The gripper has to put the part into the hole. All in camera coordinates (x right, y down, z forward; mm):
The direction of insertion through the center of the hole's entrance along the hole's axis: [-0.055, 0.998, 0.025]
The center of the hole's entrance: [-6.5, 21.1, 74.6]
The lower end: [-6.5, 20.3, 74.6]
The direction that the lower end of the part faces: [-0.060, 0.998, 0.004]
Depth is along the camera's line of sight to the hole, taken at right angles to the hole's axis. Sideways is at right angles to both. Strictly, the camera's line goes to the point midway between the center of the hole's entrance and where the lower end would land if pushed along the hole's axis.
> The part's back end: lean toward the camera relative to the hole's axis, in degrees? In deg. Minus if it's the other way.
-1
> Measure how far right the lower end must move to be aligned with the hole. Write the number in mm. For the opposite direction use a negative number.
+0.1
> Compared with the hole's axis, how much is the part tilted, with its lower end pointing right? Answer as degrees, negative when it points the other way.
0
